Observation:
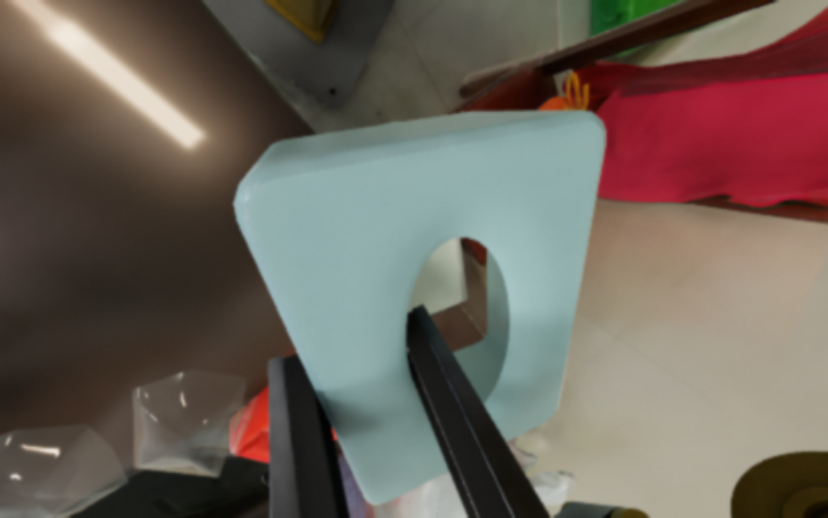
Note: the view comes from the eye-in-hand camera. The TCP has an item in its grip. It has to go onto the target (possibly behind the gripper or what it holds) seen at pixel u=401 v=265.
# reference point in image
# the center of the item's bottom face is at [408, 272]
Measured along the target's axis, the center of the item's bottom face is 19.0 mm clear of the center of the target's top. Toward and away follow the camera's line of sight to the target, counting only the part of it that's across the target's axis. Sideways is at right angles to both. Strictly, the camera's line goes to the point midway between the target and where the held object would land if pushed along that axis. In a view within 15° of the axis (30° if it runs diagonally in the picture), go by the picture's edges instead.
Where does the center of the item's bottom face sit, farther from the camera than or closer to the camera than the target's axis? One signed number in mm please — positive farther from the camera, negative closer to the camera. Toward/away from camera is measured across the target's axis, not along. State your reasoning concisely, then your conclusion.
Leading end at [408, 272], target at [401, 265]
Gap along the axis ≈ 19.0 mm
Pushed straight on, it lands at [399, 259]
Its miss has a component of 6.0 px closer to the camera
Scale that way ≈ 1.29 px/mm
Offset = 6.0 / 1.29 = 4.7 mm
Final answer: -4.7

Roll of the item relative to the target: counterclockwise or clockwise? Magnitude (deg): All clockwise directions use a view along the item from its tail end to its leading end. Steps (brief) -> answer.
Across its leading end, its midline runs from [312, 301] to [489, 248]
Matched to the target, that would run from [315, 306] to [489, 243]
So it's rolled about 4° clockwise
Final answer: Clockwise, 4°

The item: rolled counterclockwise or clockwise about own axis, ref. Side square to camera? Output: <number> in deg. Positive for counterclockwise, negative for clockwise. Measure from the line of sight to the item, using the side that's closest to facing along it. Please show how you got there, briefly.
Across its leading end, its midline runs from [312, 301] to [489, 248]
Square to the camera, that would run from [331, 328] to [483, 218]
So it's rolled about 23° clockwise
Final answer: -23

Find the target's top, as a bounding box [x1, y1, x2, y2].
[301, 171, 468, 346]

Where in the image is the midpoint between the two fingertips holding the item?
[356, 343]

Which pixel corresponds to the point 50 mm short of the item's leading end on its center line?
[444, 322]

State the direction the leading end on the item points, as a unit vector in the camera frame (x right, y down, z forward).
[-0.34, -0.39, 0.86]
